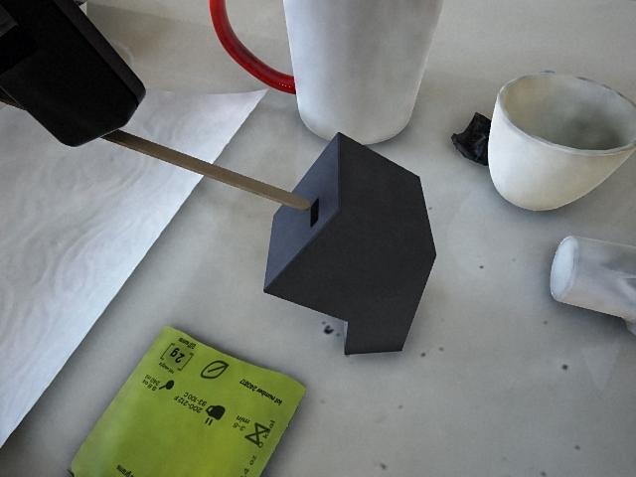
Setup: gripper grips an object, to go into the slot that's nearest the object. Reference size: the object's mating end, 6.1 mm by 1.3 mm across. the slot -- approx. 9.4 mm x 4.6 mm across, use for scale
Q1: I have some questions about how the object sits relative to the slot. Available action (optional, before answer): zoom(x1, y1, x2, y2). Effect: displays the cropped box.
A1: zoom(200, 120, 330, 250)
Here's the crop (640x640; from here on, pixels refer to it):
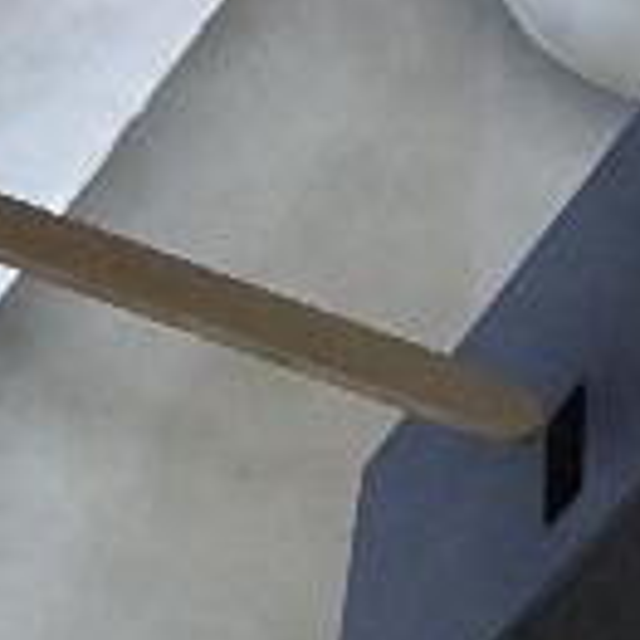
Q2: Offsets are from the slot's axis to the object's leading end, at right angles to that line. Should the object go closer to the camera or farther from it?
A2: Closer
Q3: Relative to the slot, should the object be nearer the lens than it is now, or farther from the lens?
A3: Nearer
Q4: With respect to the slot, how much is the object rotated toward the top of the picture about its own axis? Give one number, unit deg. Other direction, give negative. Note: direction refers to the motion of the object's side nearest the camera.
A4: 8
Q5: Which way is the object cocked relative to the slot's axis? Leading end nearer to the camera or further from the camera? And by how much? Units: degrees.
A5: Nearer, 9°
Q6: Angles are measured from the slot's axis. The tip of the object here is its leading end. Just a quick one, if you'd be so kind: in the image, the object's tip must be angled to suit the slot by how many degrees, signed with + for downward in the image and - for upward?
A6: +4°
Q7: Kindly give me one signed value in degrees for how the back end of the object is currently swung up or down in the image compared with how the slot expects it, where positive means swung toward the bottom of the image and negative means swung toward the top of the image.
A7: +4°
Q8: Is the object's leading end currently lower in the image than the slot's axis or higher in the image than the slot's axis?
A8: Higher
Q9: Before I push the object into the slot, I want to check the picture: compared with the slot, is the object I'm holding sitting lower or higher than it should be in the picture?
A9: higher
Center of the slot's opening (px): [563, 455]
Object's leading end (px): [537, 422]
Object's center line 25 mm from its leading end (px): [129, 272]
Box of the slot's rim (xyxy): [544, 384, 585, 524]
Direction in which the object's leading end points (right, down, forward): [0.92, 0.32, 0.22]
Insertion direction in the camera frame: [0.85, 0.37, 0.38]
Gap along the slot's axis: 1.2 mm
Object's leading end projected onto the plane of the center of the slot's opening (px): [555, 431]
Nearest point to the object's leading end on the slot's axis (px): [545, 447]
